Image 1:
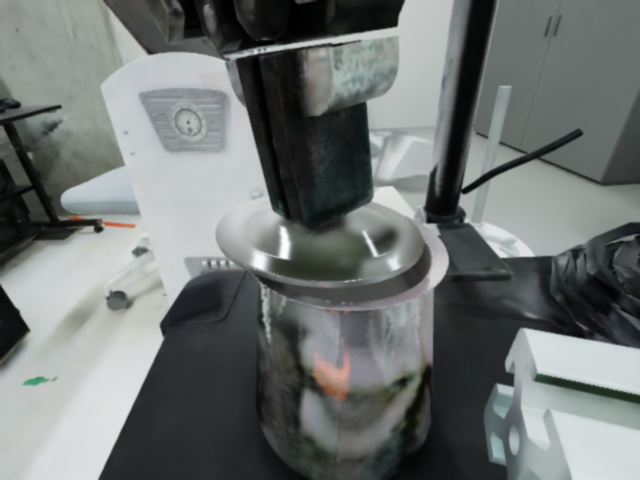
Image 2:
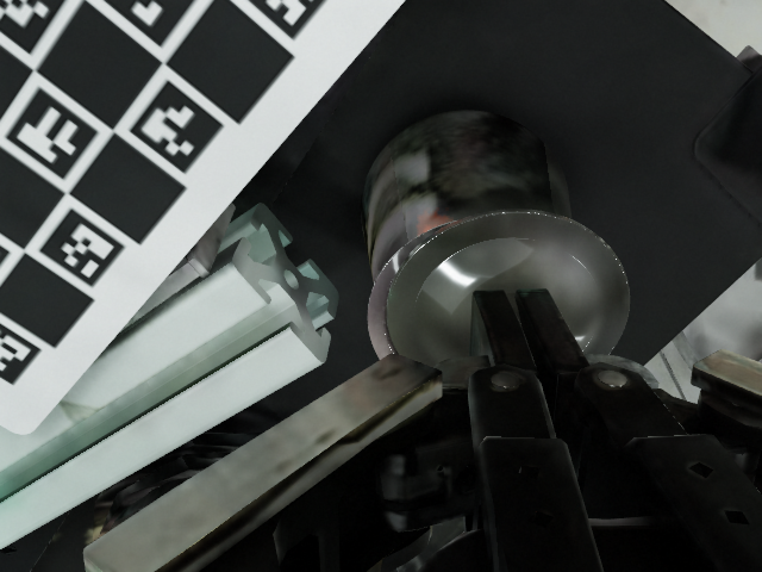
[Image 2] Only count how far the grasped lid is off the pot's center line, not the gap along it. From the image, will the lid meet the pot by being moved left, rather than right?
Yes
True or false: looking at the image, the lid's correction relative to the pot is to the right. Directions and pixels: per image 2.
False
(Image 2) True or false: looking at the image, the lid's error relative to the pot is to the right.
True
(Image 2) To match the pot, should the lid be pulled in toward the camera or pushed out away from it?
Pushed out
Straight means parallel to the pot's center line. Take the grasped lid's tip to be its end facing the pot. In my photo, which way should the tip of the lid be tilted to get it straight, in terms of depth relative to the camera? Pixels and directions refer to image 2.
Away from the camera
